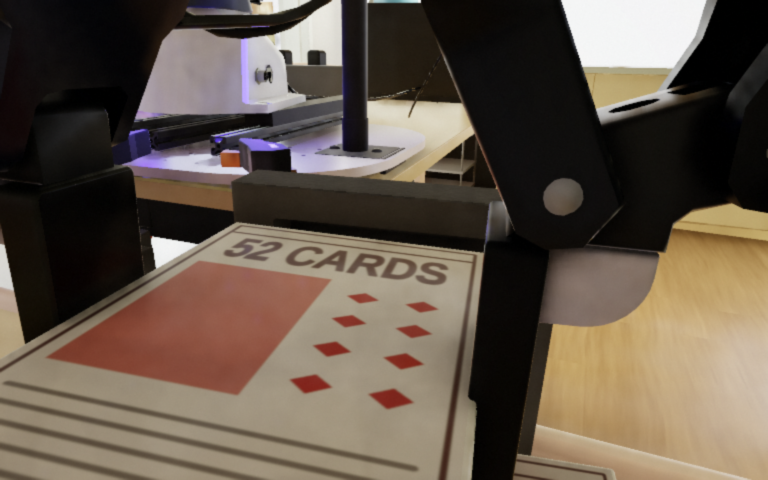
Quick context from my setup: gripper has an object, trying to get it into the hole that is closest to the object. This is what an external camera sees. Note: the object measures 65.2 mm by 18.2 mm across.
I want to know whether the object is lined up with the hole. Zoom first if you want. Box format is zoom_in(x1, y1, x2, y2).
zoom_in(180, 40, 600, 460)
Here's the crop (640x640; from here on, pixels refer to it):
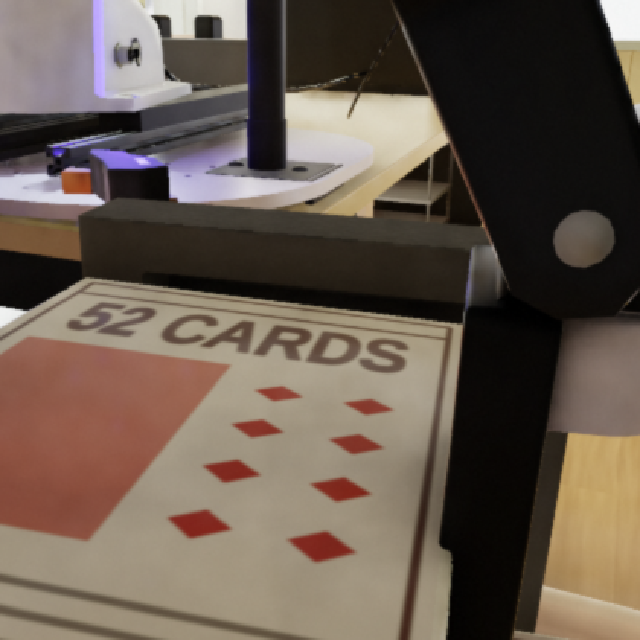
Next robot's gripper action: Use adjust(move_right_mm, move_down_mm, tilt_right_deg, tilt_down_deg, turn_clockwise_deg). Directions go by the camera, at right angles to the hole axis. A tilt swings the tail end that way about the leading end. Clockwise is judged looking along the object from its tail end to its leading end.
adjust(1.3, 5.3, 0, 1, -1)
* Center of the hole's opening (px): [302, 333]
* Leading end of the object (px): [266, 349]
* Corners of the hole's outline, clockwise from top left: [141, 271], [479, 304], [469, 397], [145, 358]
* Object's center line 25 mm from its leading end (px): [216, 417]
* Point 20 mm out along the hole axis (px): [276, 376]
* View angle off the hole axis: 25.4°
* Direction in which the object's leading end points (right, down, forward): [0.22, -0.32, 0.92]
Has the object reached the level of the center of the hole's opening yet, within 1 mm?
No
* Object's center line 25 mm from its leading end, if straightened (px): [218, 420]
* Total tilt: 1.2°
